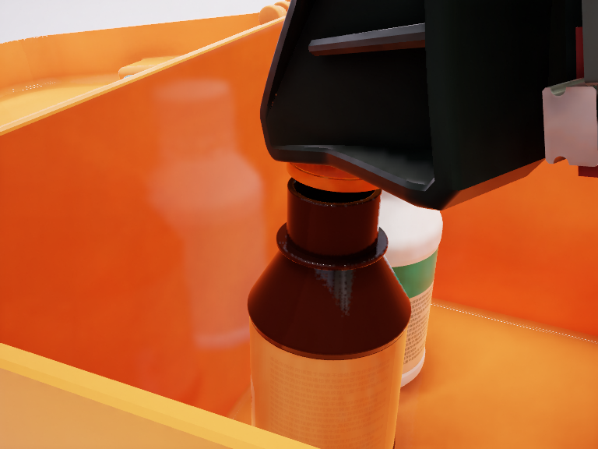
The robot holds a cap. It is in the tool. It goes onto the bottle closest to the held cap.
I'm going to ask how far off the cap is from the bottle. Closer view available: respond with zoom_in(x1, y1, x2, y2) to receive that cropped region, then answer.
zoom_in(260, 70, 470, 280)
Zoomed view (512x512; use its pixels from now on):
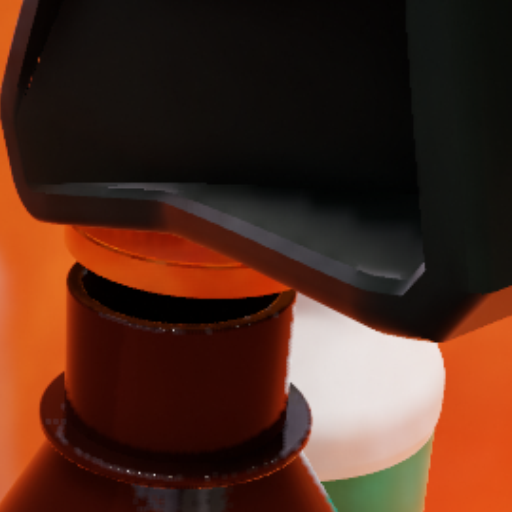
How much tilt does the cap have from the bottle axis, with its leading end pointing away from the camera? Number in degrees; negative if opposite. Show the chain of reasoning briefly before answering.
If it were straight, the cap would be seen about 67° from end-on
It's seen about 66° from end-on
Its top leans 67 - 66 = 1° nearer to the camera, so its leading end points further from the camera
So: 1
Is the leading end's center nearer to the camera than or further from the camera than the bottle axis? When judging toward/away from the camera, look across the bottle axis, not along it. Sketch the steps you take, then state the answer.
Leading end at x=200, y=240, bottle at x=181, y=280
Gap along the axis ≈ 2.2 mm
Pushed straight on, it lands at x=199, y=259
Its miss has a component of 21.9 px further from the camera
Scale that way ≈ 3.85 px/mm
Offset = 21.9 / 3.85 = 5.7 mm
So: Further
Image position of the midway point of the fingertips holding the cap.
x=143, y=21
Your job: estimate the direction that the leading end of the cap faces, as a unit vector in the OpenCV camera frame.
[-0.03, 0.88, 0.48]
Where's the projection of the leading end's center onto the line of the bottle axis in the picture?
x=182, y=260
